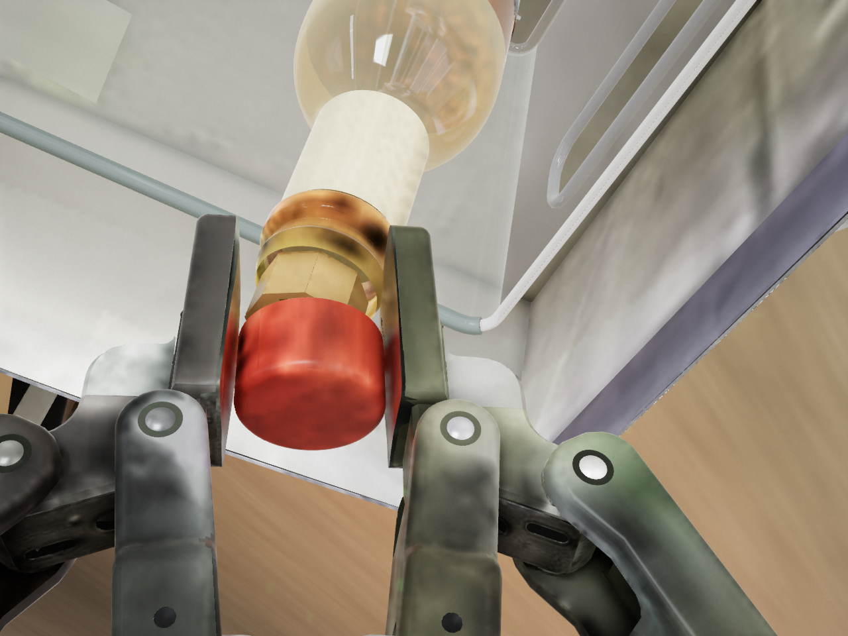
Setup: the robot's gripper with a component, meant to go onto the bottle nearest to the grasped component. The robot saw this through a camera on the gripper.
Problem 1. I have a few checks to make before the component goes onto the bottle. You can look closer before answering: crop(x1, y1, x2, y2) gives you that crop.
crop(160, 220, 430, 490)
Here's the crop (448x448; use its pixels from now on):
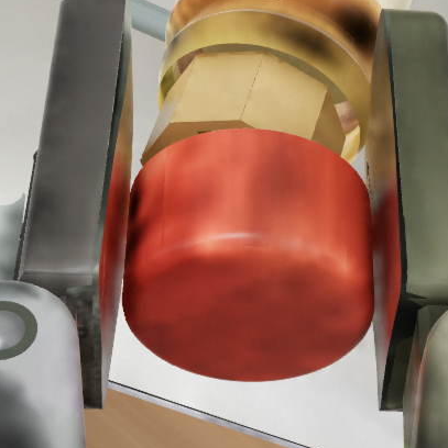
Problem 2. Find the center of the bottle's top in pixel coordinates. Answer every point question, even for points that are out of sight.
[233, 184]
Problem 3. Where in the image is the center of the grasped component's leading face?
[251, 206]
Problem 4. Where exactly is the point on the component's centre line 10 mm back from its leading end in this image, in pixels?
[247, 287]
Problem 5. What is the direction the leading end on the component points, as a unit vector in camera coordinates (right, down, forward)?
[-0.04, -0.77, 0.63]
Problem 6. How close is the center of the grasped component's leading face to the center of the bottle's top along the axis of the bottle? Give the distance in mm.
3.8 mm
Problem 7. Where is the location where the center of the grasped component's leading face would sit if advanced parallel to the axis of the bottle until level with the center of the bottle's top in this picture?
[260, 178]
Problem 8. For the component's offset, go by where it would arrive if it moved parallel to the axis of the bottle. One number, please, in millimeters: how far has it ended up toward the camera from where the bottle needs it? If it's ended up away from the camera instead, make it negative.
+2.2 mm
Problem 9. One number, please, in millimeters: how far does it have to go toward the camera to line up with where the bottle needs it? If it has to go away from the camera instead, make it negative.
-2.2 mm
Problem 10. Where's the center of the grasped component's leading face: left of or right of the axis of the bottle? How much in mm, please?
right, 2.4 mm
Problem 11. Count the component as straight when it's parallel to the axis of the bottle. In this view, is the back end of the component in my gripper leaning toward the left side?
No
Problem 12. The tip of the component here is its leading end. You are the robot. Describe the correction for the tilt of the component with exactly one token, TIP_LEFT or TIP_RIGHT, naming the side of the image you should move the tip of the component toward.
TIP_RIGHT
